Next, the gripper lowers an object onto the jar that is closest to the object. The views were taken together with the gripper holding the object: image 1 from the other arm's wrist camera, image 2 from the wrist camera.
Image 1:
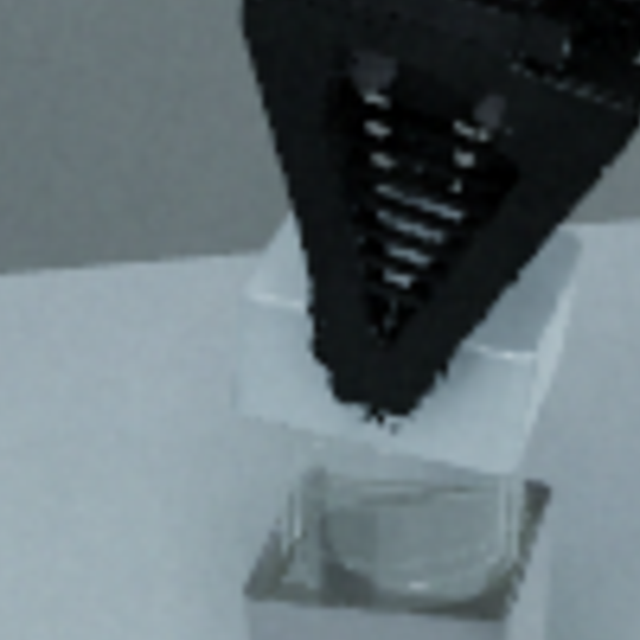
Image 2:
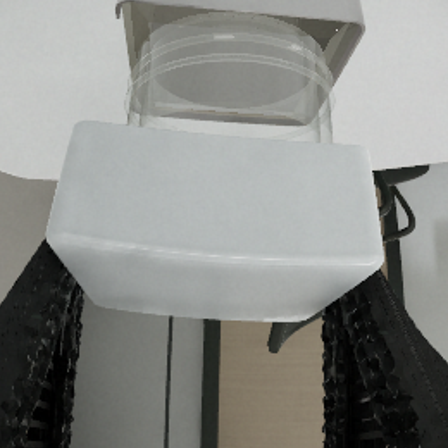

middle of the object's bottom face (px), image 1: [401, 379]
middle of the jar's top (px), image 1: [399, 449]
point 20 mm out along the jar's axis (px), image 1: [398, 356]
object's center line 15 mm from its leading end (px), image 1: [411, 307]
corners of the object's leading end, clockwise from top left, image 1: [301, 289], [562, 348], [512, 479], [225, 412]
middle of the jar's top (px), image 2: [228, 148]
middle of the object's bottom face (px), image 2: [212, 199]
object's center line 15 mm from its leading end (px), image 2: [209, 258]
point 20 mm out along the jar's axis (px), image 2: [226, 226]
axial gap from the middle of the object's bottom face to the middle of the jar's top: 1.4 cm
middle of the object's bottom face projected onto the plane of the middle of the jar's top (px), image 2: [215, 148]
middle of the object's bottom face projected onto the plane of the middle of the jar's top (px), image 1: [402, 441]
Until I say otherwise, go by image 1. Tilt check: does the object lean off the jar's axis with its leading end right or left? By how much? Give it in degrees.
9° left
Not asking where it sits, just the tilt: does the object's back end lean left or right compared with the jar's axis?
right
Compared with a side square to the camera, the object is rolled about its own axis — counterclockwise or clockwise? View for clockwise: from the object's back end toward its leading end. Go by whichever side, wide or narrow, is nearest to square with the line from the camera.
clockwise
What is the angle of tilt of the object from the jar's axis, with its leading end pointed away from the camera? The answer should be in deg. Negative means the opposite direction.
1
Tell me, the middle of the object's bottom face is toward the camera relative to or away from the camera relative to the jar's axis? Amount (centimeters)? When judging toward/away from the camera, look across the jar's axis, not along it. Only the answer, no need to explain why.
0.3 cm away
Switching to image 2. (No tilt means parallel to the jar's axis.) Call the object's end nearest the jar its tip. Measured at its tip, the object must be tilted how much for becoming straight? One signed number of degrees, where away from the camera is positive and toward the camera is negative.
-9°
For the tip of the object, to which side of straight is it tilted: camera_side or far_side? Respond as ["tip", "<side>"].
["tip", "far_side"]
